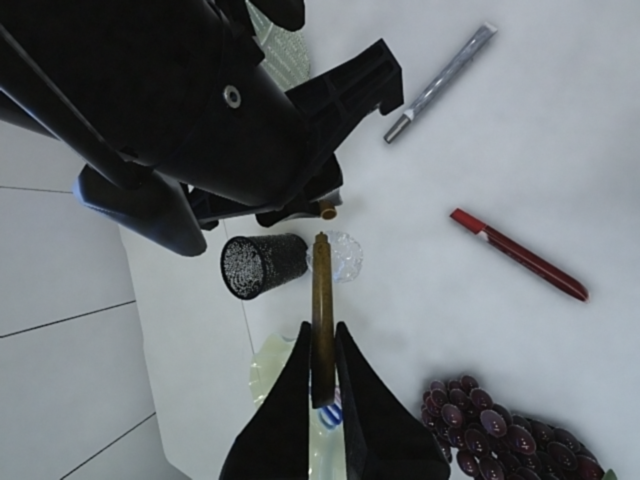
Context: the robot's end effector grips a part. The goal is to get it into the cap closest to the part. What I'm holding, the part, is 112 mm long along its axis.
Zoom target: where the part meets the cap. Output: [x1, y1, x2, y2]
[280, 170, 380, 270]
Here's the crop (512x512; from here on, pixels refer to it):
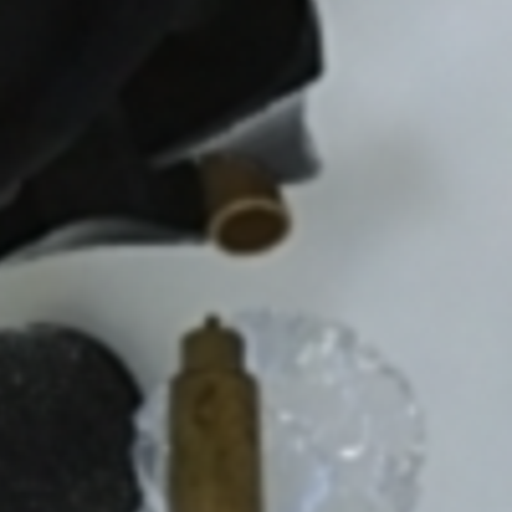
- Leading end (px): x=212, y=315
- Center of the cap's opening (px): x=251, y=230
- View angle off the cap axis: 49°
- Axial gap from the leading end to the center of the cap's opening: 17.1 mm
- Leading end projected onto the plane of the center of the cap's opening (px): x=198, y=236
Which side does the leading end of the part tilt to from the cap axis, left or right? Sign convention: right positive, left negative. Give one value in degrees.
8
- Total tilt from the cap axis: 9°
